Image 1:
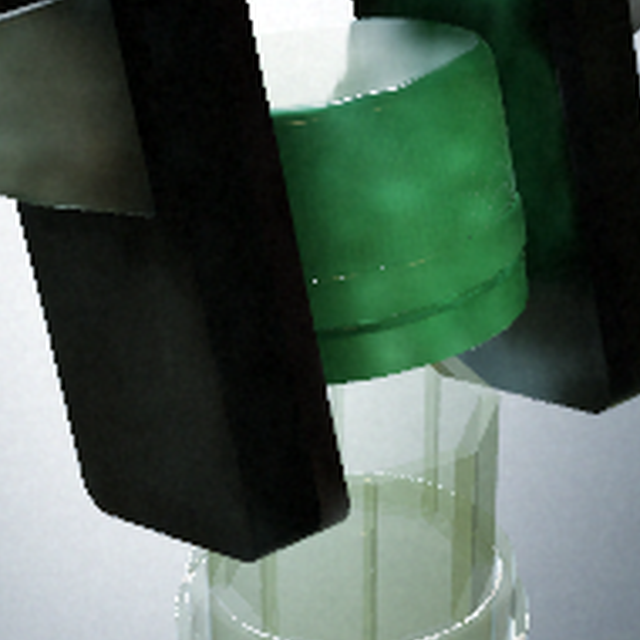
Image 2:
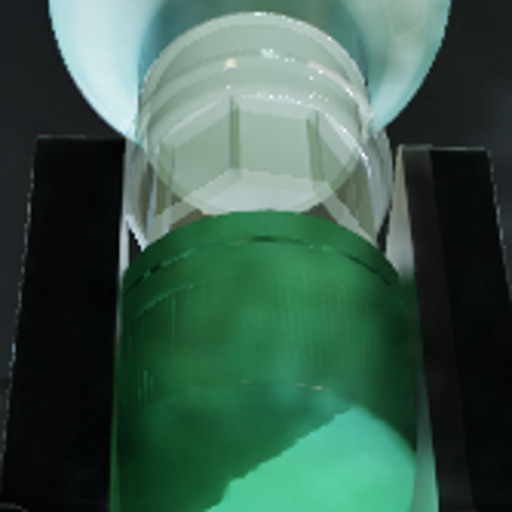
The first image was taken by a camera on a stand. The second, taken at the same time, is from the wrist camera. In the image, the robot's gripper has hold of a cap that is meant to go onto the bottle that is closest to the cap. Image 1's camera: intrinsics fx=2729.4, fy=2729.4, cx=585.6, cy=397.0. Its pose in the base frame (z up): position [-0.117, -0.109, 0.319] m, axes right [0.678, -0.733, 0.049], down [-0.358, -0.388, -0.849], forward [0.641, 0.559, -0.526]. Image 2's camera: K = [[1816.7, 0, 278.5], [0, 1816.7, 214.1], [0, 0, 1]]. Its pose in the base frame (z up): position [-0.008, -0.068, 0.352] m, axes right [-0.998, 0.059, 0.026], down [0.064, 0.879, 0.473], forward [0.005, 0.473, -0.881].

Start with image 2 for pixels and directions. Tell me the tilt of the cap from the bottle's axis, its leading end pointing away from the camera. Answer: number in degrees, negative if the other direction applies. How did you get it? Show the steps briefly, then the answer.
If it were straight, the cap would be seen about 32° from end-on
It's seen about 46° from end-on
Its back end leans 46 - 32 = 14° away from the camera, so its leading end points towards the camera
Final answer: -14
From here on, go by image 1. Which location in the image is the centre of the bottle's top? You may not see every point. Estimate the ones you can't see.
(353, 404)
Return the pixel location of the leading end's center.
(349, 321)
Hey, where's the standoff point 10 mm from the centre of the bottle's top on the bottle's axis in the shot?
(354, 280)
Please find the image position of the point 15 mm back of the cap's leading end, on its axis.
(313, 113)
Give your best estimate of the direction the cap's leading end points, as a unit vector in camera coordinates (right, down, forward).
[0.13, 0.92, 0.37]
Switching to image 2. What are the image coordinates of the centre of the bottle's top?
(259, 273)
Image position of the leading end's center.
(258, 318)
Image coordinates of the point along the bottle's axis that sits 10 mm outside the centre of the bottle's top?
(261, 335)
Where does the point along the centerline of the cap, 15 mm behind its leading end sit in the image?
(263, 459)
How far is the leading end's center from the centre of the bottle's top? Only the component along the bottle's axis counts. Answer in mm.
6.4 mm
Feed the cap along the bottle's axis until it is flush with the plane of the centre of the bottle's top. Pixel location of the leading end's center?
(257, 280)
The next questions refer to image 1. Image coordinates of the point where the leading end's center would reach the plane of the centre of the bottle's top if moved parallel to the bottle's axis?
(349, 400)
